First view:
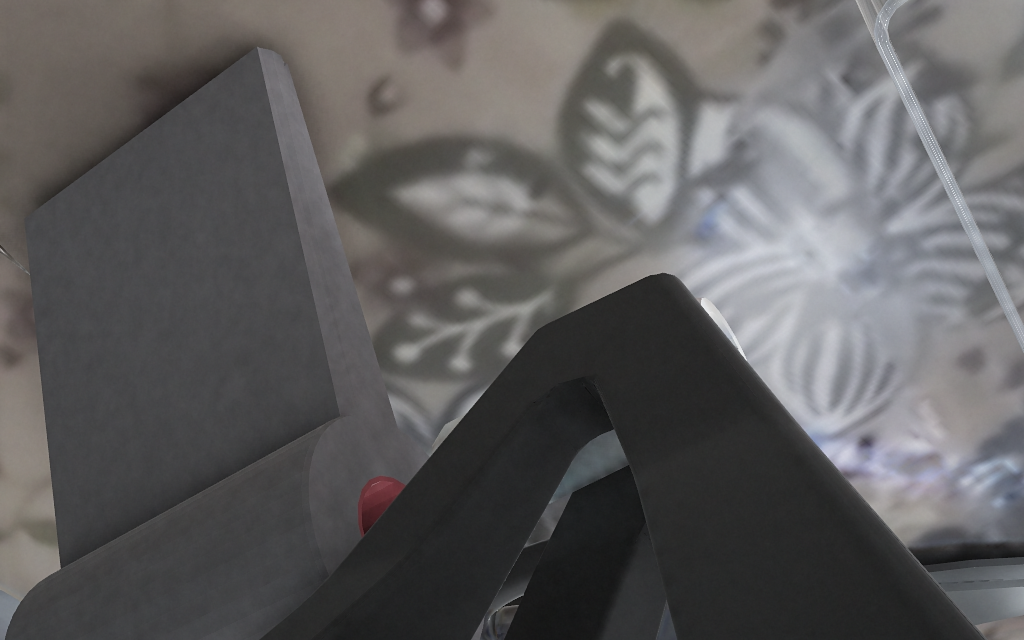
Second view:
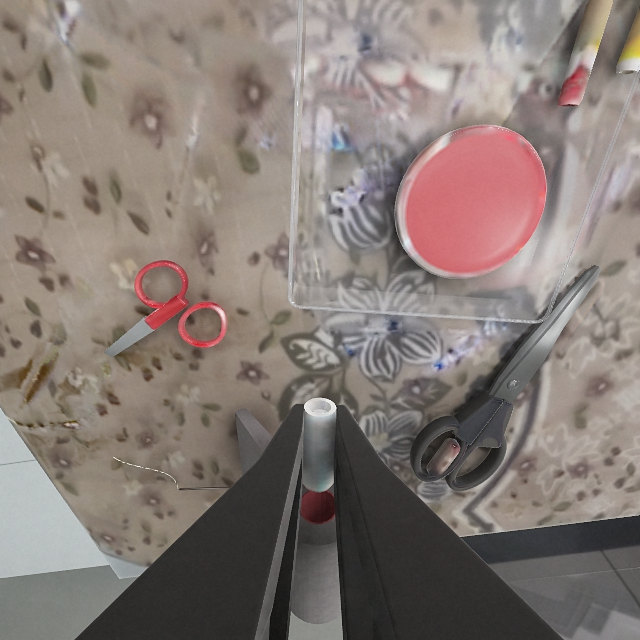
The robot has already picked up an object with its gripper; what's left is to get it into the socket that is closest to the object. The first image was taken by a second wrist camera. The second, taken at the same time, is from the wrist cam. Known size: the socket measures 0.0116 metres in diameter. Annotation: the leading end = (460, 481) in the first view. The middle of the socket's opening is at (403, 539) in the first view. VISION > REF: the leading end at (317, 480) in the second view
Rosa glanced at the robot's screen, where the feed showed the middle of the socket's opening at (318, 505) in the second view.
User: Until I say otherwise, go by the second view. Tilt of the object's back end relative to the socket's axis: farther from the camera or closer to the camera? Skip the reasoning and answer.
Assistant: Farther
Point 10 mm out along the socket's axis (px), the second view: (318, 483)
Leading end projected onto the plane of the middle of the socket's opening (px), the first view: (408, 508)
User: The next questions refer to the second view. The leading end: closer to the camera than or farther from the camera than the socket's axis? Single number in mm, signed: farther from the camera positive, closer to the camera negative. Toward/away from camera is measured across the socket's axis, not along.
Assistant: 3.9
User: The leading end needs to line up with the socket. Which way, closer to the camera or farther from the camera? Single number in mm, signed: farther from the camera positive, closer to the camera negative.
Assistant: -3.9
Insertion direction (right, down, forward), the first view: [-0.81, 0.44, 0.39]
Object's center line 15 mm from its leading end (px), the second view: (318, 443)
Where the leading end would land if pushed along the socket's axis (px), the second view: (317, 494)
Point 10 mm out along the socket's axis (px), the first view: (489, 497)
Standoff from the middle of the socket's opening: 6.4 mm
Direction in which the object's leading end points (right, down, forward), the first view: [-0.82, 0.46, 0.34]
